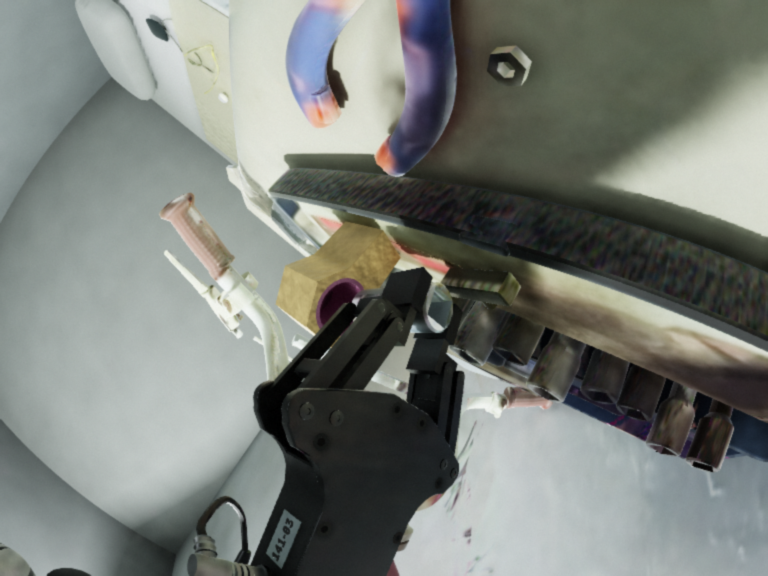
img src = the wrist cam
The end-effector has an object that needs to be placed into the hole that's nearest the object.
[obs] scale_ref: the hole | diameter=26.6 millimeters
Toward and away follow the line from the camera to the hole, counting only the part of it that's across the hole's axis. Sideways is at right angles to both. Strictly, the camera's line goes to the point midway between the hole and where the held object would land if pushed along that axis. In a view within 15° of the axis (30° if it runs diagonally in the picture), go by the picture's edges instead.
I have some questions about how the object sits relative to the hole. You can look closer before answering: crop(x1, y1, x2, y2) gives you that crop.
crop(280, 210, 470, 400)
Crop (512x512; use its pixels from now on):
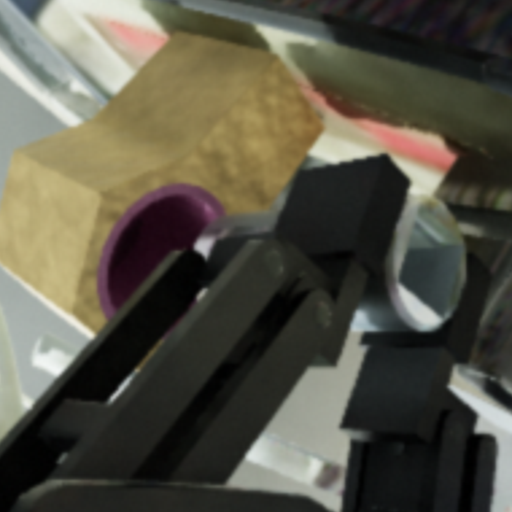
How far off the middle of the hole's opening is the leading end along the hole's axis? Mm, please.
7.3 mm
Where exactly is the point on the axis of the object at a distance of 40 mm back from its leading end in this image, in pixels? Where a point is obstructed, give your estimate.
[405, 263]
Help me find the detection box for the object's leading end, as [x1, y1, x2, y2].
[187, 214, 272, 326]
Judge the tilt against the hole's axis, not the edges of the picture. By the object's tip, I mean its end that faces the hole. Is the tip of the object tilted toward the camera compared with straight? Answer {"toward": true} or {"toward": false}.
{"toward": false}
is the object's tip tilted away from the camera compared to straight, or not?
yes
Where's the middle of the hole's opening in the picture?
[168, 264]
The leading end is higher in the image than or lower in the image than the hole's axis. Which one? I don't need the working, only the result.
higher
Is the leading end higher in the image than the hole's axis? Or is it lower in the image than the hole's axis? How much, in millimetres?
higher, 4.6 mm
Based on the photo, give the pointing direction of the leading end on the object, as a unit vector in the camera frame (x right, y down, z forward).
[-0.70, 0.07, 0.71]
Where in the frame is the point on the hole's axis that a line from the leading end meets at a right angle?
[192, 277]
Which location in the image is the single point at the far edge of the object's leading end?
[270, 288]
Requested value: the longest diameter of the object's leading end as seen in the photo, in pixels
112 px
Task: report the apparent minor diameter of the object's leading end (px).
84 px
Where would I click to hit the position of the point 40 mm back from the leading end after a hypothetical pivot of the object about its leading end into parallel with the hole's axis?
[397, 353]
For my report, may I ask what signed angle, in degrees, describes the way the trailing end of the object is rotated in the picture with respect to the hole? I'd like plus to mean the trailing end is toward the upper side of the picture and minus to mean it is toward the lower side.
+19°
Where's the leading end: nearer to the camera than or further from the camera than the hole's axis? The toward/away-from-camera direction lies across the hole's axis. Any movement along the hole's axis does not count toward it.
further
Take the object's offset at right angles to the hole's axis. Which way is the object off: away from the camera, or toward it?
away
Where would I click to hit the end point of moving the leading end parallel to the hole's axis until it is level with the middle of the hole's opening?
[207, 257]
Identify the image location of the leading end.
[231, 270]
